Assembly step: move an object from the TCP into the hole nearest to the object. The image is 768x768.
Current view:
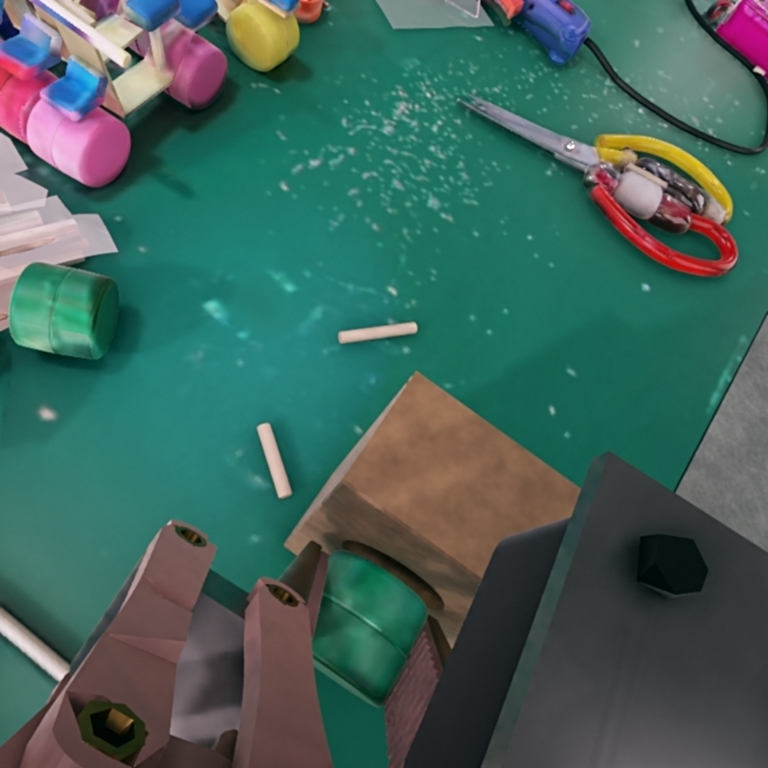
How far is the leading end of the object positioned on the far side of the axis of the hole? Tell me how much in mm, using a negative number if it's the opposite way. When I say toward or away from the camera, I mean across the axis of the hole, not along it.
-0.3

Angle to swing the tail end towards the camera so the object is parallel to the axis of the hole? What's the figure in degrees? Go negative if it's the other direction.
0

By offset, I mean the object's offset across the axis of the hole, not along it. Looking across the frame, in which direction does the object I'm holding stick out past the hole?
To the left.

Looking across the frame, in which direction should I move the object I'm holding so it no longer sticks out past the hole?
To the right.

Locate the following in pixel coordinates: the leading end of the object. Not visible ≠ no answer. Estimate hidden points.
(380,580)

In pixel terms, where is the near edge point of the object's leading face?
(387,568)

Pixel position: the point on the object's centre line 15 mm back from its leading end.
(351,630)

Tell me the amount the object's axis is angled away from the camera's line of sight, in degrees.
78

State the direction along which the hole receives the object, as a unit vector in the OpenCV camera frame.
[0.50, -0.71, 0.50]

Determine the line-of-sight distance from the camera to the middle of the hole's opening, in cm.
16.1 cm

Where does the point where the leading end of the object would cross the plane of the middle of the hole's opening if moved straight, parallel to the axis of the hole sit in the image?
(385,571)

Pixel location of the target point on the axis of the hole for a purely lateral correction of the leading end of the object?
(386,584)
